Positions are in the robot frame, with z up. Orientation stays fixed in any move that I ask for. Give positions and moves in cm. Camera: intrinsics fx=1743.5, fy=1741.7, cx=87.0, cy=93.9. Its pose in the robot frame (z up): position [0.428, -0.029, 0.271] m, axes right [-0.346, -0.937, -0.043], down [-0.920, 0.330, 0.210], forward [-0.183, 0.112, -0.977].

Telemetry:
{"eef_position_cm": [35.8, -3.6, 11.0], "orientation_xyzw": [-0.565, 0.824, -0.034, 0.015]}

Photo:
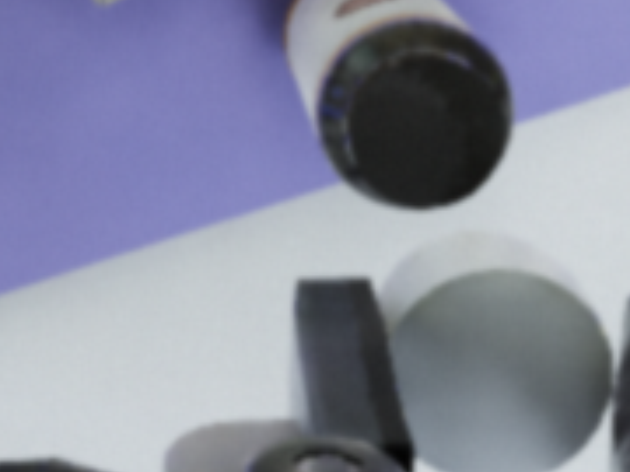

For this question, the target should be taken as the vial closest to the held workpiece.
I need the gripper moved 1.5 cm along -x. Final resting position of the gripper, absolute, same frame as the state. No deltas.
[34.3, -3.6, 11.0]
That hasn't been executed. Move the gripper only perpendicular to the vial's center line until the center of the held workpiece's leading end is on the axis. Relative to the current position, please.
[1.1, -0.4, 0.0]
